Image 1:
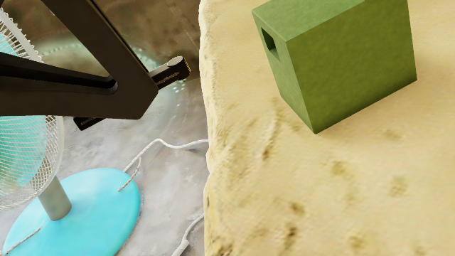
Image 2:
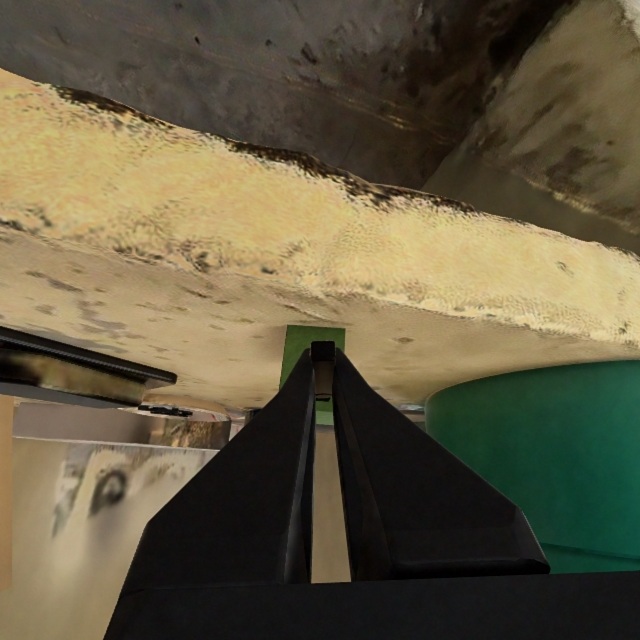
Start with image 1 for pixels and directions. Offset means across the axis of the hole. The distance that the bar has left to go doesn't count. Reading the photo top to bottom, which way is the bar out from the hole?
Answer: Toward the top

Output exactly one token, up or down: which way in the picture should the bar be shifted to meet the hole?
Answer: down

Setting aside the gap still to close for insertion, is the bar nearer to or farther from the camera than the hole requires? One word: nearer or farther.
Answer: nearer
